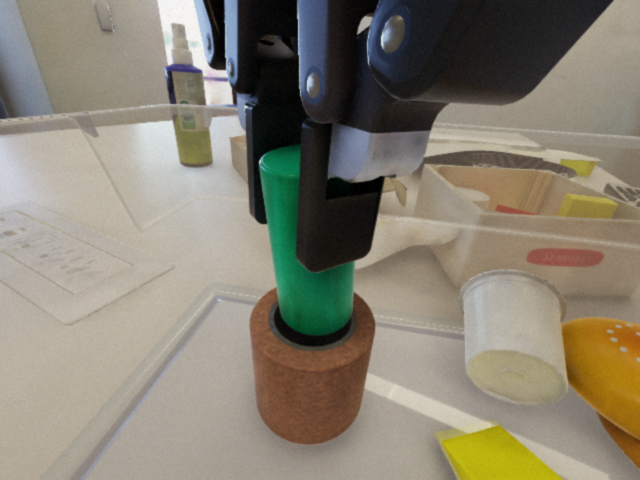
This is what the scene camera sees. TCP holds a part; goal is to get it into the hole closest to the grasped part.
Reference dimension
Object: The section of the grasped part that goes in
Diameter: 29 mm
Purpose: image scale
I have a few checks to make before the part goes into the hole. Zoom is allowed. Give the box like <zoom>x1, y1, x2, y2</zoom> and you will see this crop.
<zoom>270, 220, 400, 350</zoom>
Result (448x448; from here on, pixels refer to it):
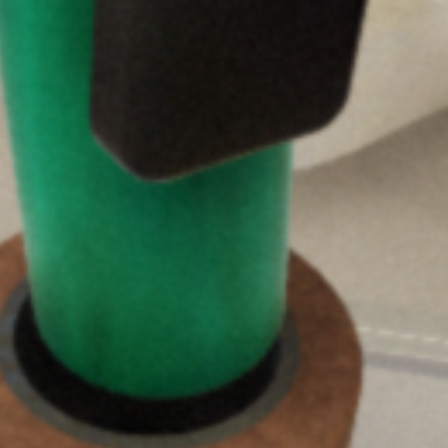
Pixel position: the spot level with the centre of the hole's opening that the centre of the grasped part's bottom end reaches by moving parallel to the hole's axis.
(157, 320)
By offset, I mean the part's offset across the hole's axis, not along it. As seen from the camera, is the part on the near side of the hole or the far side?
far
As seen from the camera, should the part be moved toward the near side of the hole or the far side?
near
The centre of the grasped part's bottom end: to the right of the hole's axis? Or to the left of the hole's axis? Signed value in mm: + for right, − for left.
1.0
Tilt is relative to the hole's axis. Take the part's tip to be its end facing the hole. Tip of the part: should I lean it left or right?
Left.
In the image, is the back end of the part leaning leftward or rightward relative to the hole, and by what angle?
Leftward, 3°
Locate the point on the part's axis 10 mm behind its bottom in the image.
(157, 235)
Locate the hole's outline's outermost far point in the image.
(153, 245)
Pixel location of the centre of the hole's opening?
(148, 330)
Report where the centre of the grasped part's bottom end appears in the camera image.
(159, 300)
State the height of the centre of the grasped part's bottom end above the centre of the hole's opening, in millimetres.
2.9
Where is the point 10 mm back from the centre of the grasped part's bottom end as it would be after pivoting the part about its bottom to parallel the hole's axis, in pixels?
(163, 230)
